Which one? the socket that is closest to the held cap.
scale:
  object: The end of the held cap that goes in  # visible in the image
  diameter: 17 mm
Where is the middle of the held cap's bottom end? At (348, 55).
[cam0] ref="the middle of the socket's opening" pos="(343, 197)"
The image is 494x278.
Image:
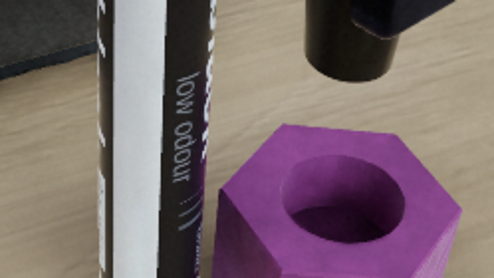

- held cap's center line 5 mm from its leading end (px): (352, 30)
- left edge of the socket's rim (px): (280, 185)
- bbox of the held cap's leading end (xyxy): [303, 27, 393, 84]
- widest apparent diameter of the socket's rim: 126 px
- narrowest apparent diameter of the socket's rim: 86 px
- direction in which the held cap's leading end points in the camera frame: [-0.15, 0.64, 0.76]
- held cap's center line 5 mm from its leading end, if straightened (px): (352, 30)
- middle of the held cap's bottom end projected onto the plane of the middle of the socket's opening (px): (328, 168)

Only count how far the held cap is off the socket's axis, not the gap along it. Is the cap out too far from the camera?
Yes

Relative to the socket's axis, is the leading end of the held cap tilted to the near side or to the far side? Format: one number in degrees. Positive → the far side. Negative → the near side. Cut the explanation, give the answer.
0
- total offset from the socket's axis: 7.8 mm
